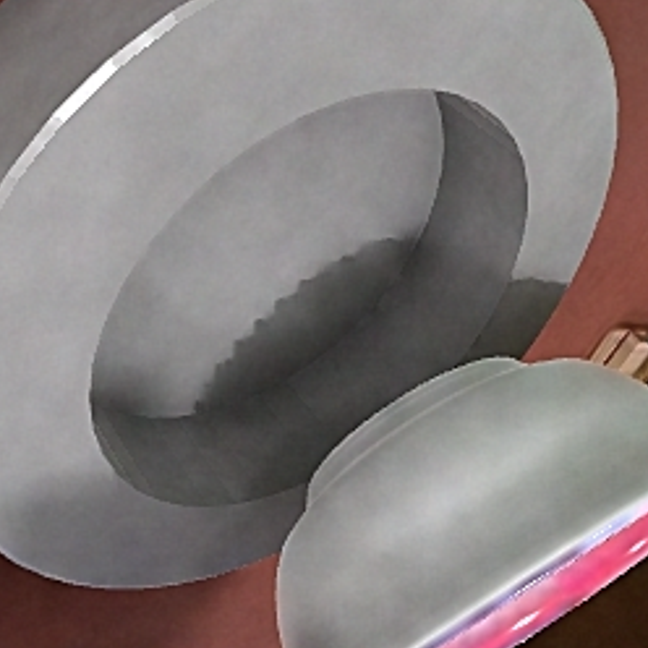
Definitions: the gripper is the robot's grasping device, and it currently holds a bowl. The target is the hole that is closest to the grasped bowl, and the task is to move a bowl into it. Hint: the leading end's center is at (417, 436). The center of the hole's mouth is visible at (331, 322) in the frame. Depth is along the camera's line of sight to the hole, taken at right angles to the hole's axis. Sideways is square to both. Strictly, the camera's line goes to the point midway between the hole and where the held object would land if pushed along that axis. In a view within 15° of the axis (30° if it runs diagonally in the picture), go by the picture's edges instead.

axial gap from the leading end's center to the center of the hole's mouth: 7 mm
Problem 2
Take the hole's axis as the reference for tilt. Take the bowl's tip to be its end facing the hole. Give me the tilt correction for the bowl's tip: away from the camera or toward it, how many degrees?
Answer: Away from the camera, 8°
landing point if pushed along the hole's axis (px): (391, 407)
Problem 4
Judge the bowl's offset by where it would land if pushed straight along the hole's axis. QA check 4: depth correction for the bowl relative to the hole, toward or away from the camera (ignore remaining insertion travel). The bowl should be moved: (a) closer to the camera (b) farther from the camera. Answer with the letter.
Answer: a
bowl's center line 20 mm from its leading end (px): (482, 536)
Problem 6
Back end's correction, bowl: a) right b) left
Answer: a
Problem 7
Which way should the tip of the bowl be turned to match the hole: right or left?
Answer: Left
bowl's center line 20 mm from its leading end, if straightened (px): (494, 521)
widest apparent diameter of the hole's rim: 519 px
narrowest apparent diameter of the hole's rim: 307 px
